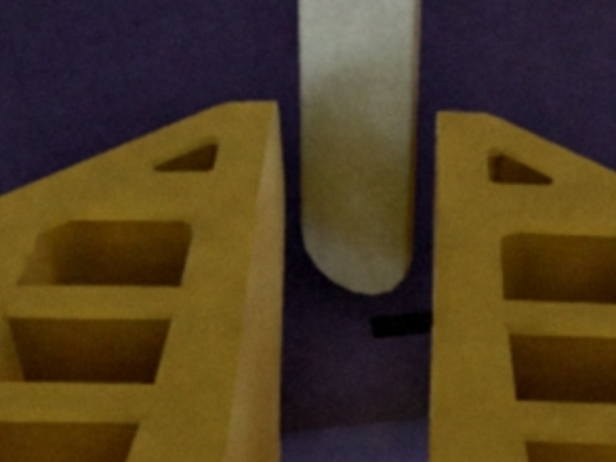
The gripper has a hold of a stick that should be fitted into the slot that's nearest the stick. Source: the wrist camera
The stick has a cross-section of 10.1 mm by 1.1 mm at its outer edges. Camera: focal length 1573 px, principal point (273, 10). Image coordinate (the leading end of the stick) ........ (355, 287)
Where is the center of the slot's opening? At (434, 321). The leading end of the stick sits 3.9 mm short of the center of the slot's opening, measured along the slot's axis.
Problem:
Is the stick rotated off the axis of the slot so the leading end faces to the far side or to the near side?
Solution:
near side

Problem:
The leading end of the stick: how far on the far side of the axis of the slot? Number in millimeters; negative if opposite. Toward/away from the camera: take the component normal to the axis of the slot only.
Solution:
0.2

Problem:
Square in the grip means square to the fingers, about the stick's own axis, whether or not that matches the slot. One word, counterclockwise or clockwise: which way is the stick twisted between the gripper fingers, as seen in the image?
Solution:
clockwise

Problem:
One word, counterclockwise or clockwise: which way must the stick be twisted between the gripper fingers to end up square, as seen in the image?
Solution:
counterclockwise

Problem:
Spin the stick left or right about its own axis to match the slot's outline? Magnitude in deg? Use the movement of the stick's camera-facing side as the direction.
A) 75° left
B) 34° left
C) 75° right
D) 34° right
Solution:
D

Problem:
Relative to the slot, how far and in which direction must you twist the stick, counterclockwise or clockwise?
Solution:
Twist it 34° counterclockwise.

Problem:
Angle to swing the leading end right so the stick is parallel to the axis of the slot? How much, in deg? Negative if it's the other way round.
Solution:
1

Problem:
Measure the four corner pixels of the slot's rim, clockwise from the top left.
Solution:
(369, 317), (494, 303), (500, 324), (373, 338)

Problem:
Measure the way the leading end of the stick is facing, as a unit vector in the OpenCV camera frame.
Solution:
[0.02, 0.86, 0.51]

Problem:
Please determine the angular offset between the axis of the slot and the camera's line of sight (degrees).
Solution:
41°

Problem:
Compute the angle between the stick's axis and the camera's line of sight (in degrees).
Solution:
49°

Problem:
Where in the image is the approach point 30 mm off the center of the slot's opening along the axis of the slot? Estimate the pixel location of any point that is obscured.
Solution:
(444, 66)

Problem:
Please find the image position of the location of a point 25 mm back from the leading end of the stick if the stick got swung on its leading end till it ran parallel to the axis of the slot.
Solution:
(353, 74)

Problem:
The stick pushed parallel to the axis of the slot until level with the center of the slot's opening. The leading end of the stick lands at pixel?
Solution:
(356, 316)
